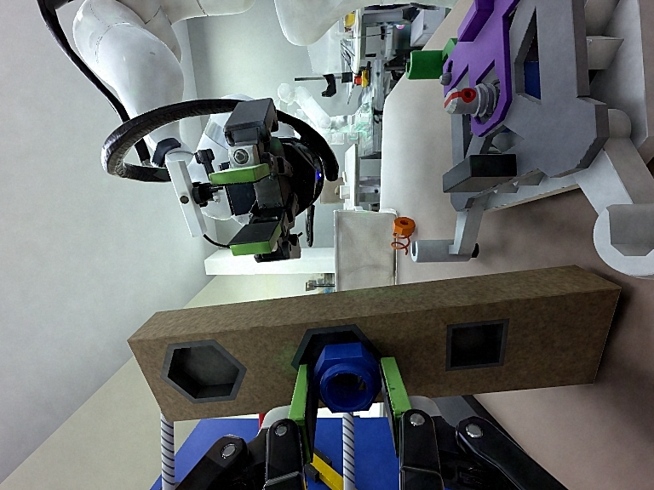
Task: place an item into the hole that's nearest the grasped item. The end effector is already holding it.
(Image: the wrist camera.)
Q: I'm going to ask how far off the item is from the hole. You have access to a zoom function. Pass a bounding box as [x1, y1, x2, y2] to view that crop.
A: [290, 260, 450, 420]
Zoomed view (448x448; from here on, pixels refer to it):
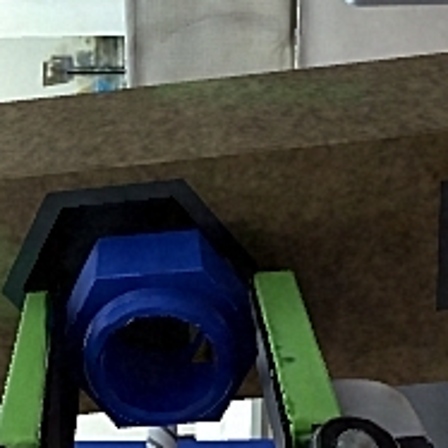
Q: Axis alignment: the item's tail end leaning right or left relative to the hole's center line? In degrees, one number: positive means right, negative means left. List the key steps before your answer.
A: Leading end at (157, 306)
10 mm back along its center line: (158, 343)
If it were straight, that would be at (160, 348)
The difference has a component of 1.5 px left
At about 5.32 px/mm, that's 1.5 / 5.32 = 0.3 mm
Its tail end leans asin(0.3 / 10) = 2° that way, so its leading end points right
So: -2
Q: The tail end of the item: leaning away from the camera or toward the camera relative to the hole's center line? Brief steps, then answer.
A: If it were straight, the item would be seen about 46° from end-on
It's seen about 39° from end-on
Its tail end leans 46 - 39 = 7° toward the camera, so its leading end points away from the camera
So: toward
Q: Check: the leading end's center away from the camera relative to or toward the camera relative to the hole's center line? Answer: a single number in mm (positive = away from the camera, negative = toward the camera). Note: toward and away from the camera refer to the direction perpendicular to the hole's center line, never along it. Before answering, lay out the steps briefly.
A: Leading end at (157, 306), hole at (128, 279)
Gap along the axis ≈ 4.8 mm
Pushed straight in, it lands at (155, 288)
Its miss has a component of 10.5 px away from the camera
Scale that way ≈ 3.77 px/mm
Offset = 10.5 / 3.77 = 2.8 mm
So: 2.8
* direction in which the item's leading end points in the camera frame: [0.04, -0.24, 0.97]
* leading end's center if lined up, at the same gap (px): (129, 297)
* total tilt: 7°
